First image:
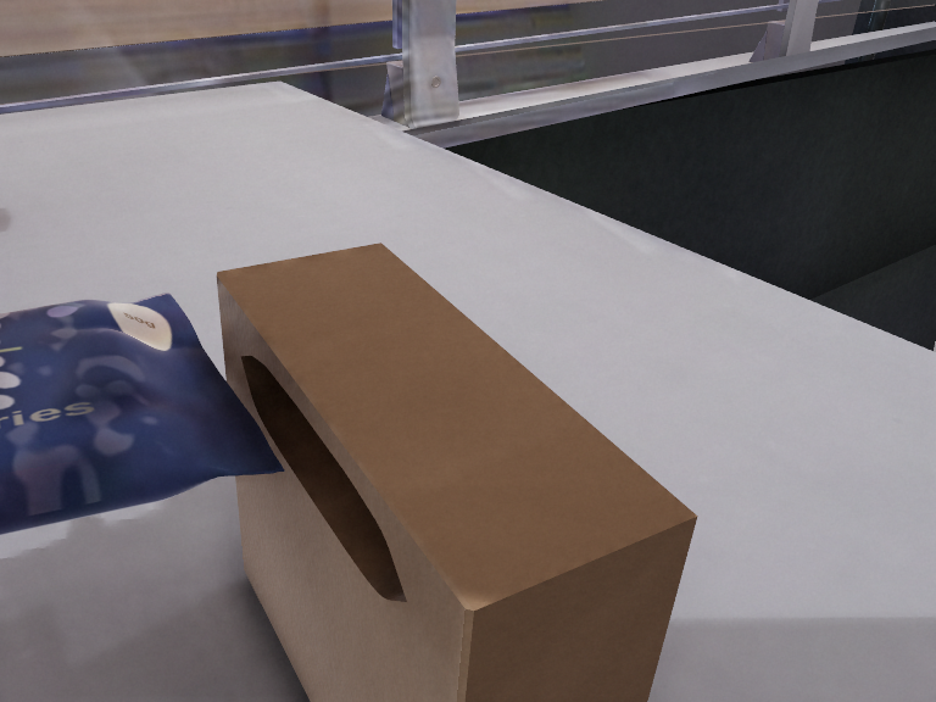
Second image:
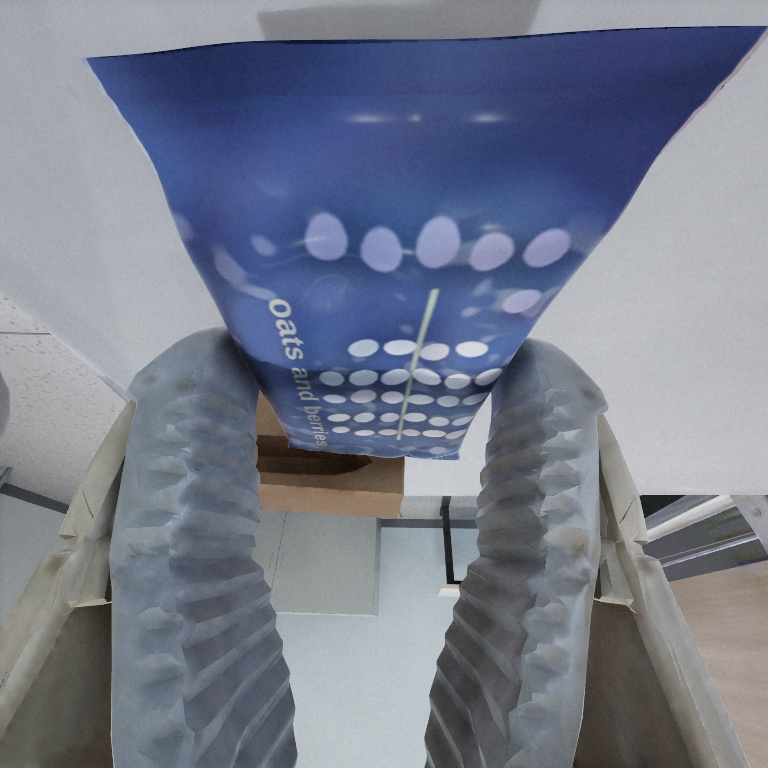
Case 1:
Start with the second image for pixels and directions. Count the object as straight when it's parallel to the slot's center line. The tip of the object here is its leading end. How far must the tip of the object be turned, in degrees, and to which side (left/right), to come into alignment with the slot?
1.7 degrees, left
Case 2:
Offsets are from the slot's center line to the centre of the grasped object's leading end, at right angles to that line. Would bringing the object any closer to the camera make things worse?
Yes
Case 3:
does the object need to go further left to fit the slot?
yes
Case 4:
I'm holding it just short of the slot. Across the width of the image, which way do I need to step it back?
To the left.
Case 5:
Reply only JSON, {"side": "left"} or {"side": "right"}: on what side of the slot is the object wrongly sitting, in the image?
{"side": "right"}
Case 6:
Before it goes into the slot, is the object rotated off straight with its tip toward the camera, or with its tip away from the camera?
It's rotated with its tip away from the camera.
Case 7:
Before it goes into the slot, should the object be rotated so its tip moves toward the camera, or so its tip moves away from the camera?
It should be rotated so its tip moves toward the camera.
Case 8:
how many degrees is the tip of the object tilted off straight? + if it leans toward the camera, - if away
-4.5°
